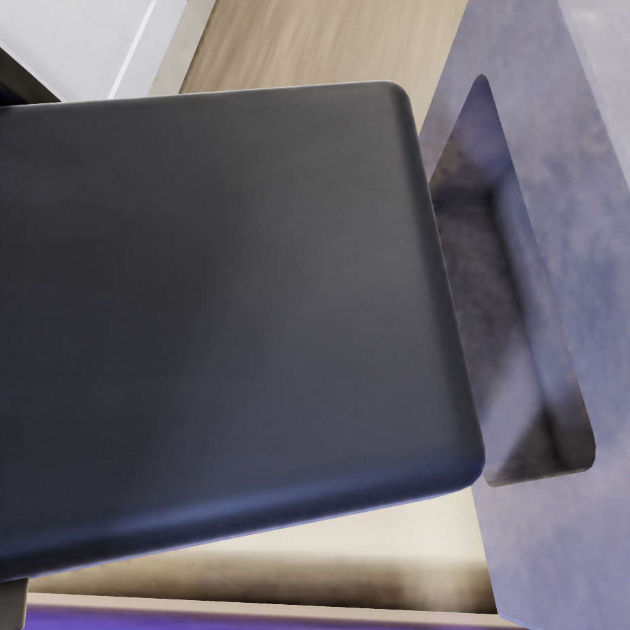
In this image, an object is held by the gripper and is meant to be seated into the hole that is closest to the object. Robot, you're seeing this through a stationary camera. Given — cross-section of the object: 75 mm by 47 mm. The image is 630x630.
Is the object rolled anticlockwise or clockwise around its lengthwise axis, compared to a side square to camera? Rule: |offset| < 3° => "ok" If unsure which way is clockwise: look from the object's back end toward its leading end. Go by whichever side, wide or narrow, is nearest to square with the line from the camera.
anticlockwise
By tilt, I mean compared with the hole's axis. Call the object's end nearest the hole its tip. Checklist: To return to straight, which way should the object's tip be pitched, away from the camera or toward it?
The tip should be pitched 10° away from the camera.
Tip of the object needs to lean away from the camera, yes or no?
Yes
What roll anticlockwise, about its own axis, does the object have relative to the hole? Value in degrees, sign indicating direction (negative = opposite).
1
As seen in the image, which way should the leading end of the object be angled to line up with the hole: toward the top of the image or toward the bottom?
bottom
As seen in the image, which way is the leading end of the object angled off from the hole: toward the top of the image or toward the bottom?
top
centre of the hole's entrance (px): [484, 292]
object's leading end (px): [433, 296]
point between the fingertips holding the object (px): [31, 349]
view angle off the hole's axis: 66°
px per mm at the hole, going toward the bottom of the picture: 4.8
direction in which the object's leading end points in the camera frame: [0.98, -0.14, 0.16]
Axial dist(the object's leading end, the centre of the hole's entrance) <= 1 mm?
no
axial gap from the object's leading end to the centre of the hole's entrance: 11.2 mm
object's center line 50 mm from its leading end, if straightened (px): [159, 320]
